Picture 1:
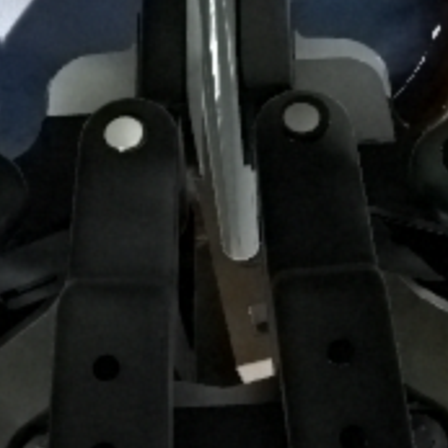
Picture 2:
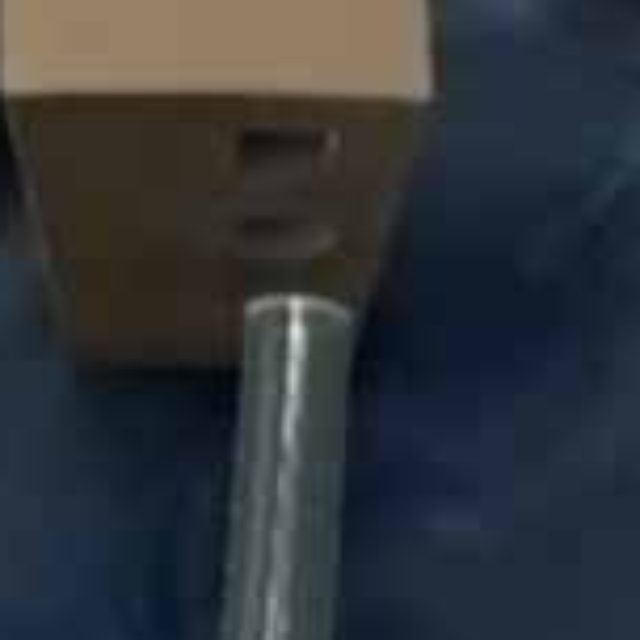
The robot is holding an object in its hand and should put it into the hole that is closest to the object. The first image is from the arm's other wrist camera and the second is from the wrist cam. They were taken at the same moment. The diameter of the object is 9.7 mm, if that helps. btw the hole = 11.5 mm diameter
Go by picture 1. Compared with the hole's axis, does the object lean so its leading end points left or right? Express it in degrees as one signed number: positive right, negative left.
-4
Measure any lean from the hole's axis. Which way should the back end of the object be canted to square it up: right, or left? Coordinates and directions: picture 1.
It should be canted left.
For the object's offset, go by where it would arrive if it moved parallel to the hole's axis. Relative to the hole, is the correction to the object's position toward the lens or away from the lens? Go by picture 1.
Away from the lens
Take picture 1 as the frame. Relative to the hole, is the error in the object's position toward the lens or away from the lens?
Toward the lens
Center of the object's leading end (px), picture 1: [240, 242]
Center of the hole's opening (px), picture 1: [249, 245]
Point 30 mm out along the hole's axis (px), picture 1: [236, 200]
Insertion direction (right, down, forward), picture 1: [0.01, 0.44, 0.90]
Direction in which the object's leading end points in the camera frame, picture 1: [-0.06, 0.45, 0.89]
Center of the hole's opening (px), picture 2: [275, 238]
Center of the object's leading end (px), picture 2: [298, 313]
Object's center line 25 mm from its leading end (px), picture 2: [281, 566]
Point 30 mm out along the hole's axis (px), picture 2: [279, 534]
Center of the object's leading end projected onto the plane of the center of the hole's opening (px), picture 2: [296, 230]
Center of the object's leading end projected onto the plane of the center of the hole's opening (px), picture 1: [244, 254]
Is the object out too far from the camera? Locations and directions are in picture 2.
No
